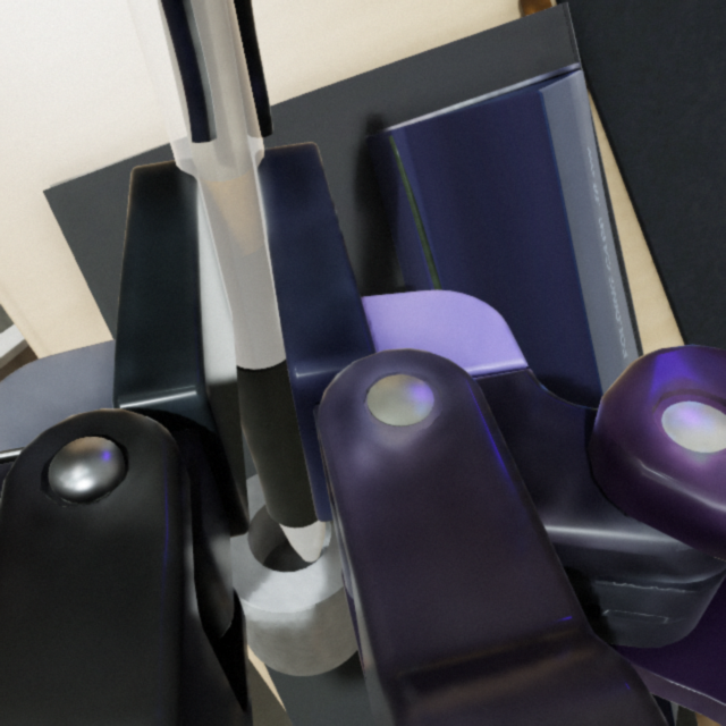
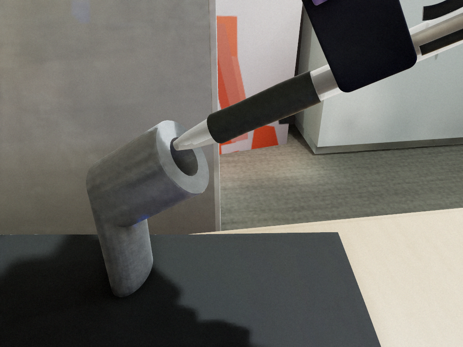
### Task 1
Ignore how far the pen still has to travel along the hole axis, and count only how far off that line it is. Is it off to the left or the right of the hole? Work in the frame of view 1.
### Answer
right
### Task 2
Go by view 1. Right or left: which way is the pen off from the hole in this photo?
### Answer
It's off to the right.
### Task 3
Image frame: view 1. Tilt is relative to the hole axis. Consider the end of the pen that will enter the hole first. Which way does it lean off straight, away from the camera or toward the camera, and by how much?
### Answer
Toward the camera, 5.7°
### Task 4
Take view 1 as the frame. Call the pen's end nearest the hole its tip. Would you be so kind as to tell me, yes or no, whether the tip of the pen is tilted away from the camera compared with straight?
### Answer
No
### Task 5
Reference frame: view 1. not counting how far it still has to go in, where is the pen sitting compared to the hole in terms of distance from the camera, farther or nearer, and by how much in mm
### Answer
nearer, 6 mm
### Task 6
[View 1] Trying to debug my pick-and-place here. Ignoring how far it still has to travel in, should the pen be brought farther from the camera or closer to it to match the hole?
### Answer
Farther
